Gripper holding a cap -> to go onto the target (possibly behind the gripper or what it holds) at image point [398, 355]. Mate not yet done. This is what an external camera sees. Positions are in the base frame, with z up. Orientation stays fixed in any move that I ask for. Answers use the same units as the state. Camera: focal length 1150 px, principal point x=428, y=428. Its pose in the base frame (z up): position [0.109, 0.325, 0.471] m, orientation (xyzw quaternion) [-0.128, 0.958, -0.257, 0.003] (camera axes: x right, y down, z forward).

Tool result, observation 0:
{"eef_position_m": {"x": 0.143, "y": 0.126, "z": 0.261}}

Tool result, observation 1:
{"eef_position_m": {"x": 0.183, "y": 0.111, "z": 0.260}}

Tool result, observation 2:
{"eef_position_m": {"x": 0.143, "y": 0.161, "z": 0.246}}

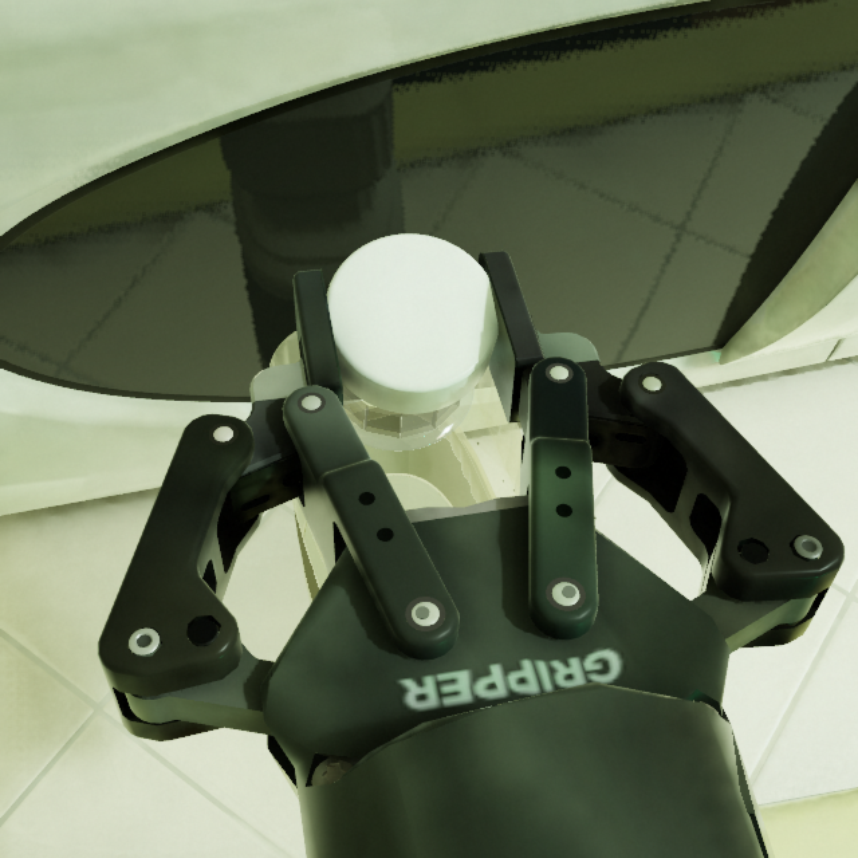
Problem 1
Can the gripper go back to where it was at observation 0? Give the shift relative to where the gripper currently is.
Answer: {"x": 0.000, "y": -0.035, "z": 0.015}

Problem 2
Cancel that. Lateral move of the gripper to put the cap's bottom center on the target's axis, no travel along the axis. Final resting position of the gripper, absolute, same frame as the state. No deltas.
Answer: {"x": 0.145, "y": 0.162, "z": 0.246}
